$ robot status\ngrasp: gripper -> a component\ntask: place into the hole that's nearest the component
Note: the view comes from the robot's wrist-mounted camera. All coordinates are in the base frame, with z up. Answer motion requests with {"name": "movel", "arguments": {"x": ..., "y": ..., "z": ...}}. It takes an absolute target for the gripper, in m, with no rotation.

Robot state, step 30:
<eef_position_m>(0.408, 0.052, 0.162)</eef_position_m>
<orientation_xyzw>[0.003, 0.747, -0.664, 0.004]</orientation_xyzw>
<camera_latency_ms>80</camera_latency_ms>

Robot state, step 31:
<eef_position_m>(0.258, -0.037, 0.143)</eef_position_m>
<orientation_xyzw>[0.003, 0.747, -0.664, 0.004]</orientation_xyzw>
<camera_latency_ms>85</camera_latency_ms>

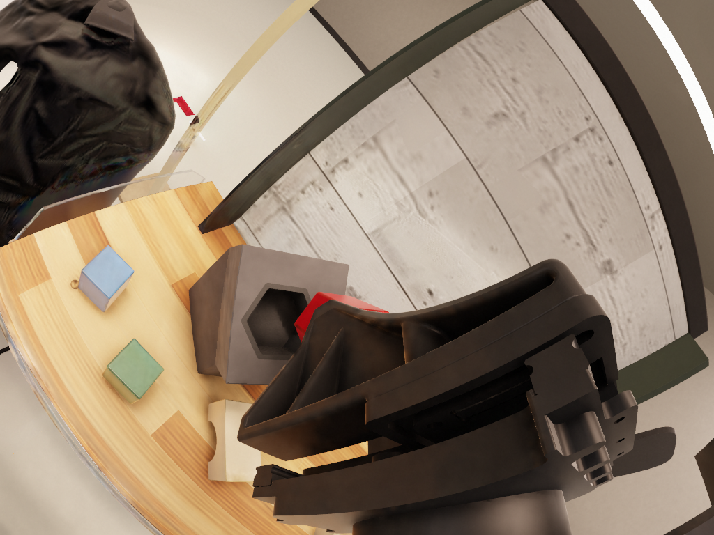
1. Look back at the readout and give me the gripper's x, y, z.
(0.258, -0.037, 0.143)
